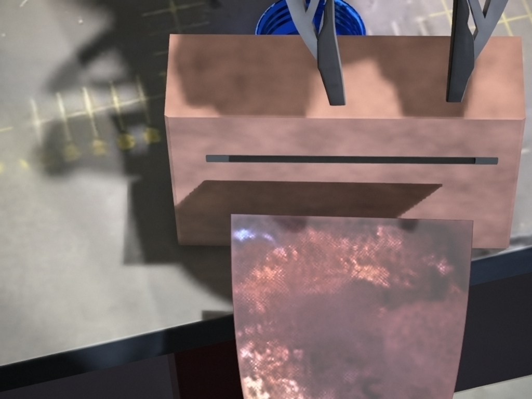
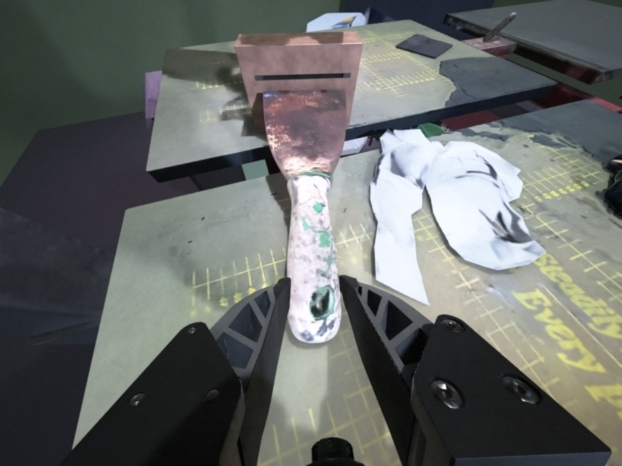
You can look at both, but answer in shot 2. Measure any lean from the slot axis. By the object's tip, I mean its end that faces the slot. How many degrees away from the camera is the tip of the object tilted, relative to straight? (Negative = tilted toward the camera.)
-11°
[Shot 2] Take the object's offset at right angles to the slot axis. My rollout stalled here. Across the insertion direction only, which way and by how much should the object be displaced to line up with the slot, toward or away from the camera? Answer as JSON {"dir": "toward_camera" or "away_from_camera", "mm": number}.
{"dir": "toward_camera", "mm": 3.3}
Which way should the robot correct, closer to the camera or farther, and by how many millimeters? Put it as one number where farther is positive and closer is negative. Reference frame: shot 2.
-3.3 mm
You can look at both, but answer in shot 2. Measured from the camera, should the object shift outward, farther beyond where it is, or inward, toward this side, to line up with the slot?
Inward
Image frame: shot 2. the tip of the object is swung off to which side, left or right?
right
